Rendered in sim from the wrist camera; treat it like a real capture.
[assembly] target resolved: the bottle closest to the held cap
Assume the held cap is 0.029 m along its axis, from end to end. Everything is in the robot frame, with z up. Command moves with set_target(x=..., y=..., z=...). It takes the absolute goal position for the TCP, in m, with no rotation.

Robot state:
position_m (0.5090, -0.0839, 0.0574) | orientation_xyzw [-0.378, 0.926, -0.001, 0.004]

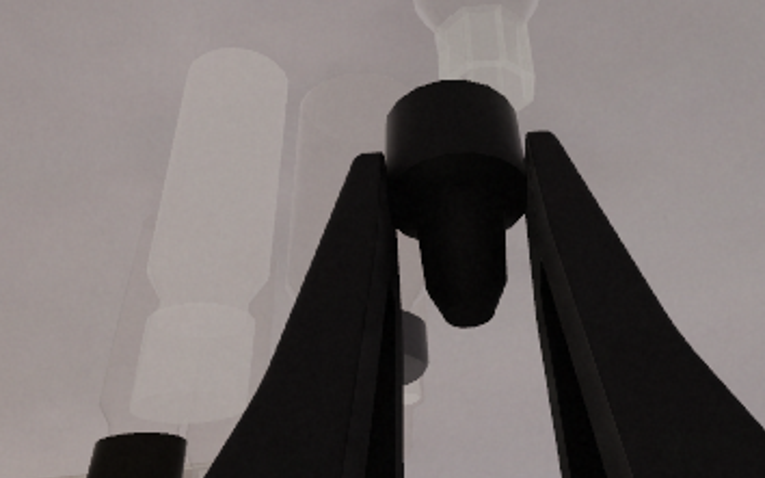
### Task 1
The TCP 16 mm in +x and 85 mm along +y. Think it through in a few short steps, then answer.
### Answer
Now at (0.5090, -0.0839, 0.0574)
Move by (0.0160, 0.0850, 0.0000)
x: 0.5090 + 0.0160 = 0.5250
y: -0.0839 + 0.0850 = 0.0011
z: 0.0574 + 0.0000 = 0.0574
Final answer: set_target(x=0.5250, y=0.0011, z=0.0574)
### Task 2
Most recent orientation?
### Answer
[-0.378, 0.926, -0.001, 0.004]
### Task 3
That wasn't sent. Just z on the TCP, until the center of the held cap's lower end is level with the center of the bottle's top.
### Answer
set_target(x=0.5090, y=-0.0839, z=0.0531)
